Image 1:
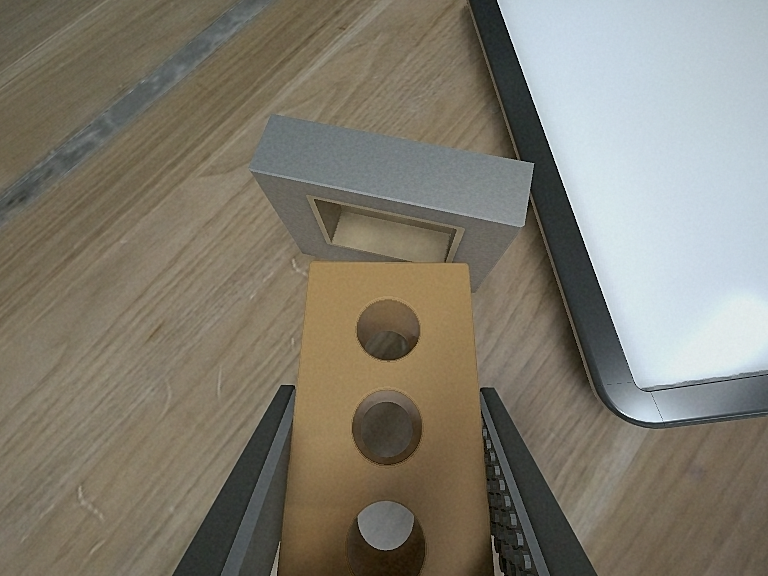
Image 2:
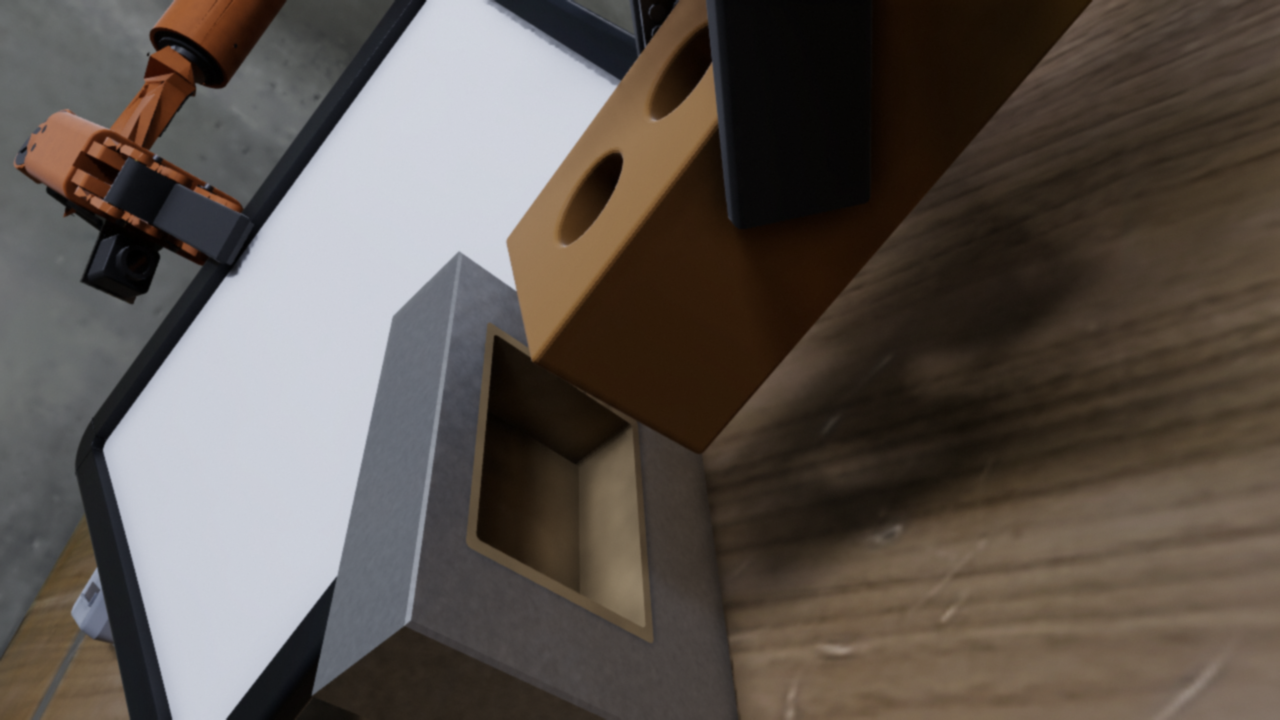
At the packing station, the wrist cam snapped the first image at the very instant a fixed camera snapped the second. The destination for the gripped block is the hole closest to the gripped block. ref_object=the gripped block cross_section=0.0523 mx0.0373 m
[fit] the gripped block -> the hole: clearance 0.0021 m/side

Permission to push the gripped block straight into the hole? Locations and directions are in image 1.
Not yet. Swing the gripped block's rear end 13° left and 7° farther from the camera, pivoting on its leading end. Move the gripped block 6.1 mm left and 15.4 mm farther from the camera. Then push it straight in.
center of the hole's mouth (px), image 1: [385, 237]
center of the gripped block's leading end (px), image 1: [388, 283]
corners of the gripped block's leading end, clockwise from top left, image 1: [309, 259], [469, 261], [450, 301], [326, 300]
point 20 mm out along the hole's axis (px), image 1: [373, 279]
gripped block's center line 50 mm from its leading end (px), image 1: [386, 426]
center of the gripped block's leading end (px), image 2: [595, 342]
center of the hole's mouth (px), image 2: [565, 473]
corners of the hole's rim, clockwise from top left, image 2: [494, 333], [632, 425], [645, 629], [475, 538]
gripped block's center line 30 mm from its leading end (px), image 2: [690, 220]
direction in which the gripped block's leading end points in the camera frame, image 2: [-0.60, 0.75, 0.29]
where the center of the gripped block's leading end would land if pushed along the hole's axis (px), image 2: [512, 411]
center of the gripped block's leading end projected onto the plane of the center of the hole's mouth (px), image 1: [403, 225]
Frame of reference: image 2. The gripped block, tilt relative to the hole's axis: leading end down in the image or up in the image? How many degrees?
down, 12°
